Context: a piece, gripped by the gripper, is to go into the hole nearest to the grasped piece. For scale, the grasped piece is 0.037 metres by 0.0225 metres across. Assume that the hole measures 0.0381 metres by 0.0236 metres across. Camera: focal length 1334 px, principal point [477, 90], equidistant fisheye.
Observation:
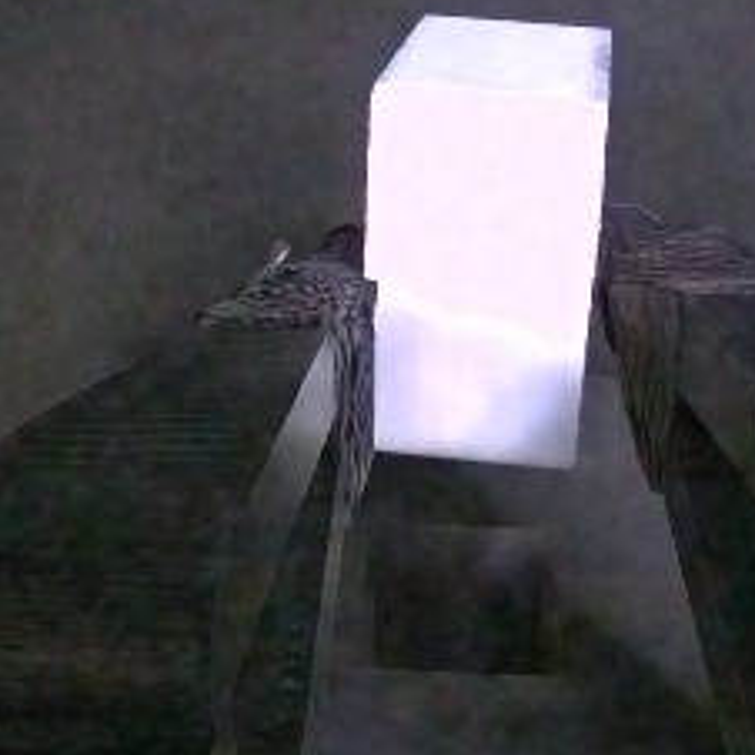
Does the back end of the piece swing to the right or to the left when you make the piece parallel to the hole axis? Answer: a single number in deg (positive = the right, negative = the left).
-1
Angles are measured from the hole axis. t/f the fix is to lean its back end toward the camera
false
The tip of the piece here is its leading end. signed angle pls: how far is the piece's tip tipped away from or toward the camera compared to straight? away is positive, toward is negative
+8°
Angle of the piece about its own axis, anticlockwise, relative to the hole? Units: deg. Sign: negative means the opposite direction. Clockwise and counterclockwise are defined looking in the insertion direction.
-5
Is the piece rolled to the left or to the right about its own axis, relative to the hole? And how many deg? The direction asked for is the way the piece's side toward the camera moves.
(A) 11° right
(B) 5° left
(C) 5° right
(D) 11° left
B
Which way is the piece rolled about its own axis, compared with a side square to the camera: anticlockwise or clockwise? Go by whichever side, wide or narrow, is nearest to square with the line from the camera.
Clockwise
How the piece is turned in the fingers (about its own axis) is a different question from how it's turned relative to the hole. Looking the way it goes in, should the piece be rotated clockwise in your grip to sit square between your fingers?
No
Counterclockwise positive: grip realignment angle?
+8°
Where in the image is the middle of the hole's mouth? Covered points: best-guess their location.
[459, 591]
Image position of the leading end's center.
[483, 386]
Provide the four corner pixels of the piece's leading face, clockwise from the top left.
[412, 312], [584, 328], [573, 478], [359, 456]
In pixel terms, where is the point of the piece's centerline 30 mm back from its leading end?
[500, 134]
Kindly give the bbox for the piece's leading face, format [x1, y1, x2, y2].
[359, 312, 584, 478]
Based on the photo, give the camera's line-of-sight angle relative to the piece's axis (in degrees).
63°
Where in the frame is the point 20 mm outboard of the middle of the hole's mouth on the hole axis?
[467, 441]
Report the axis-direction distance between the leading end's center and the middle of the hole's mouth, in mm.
27.7 mm
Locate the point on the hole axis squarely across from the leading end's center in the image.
[470, 380]
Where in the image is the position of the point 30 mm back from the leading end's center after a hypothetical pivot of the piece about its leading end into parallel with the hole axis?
[497, 125]
